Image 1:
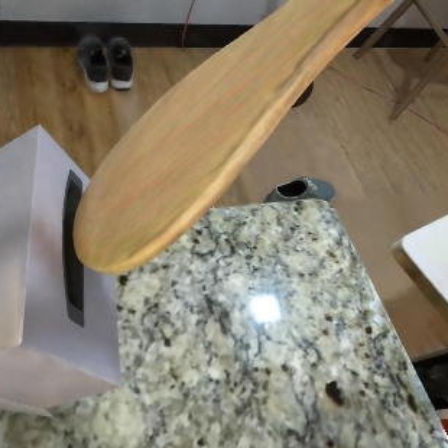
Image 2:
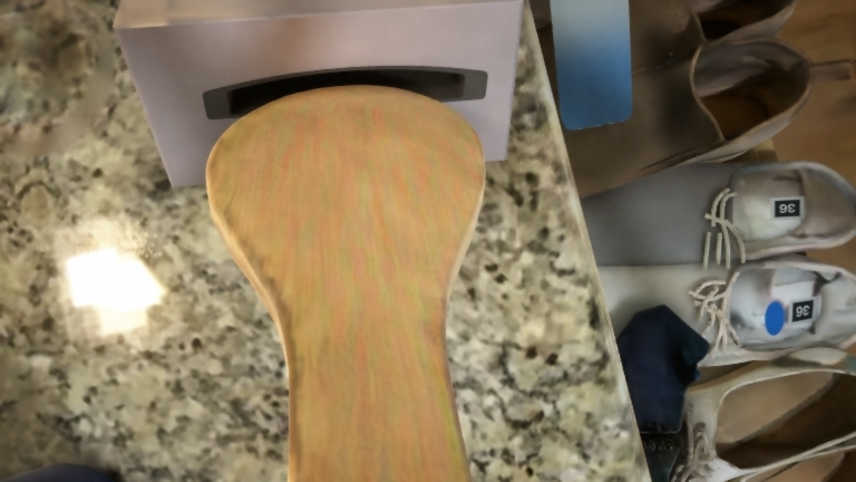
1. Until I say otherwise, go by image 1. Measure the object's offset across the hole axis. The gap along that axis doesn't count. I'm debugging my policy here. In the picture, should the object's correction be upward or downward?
Upward
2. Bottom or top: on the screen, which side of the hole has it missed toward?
bottom
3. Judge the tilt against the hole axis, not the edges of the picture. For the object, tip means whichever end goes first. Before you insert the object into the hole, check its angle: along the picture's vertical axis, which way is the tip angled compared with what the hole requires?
Down
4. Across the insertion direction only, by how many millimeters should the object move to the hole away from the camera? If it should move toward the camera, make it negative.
+1.6 mm
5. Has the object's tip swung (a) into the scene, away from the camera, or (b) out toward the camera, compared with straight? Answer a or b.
a
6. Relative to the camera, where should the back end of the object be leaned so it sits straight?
Away from the camera
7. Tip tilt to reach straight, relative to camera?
11° toward the camera.
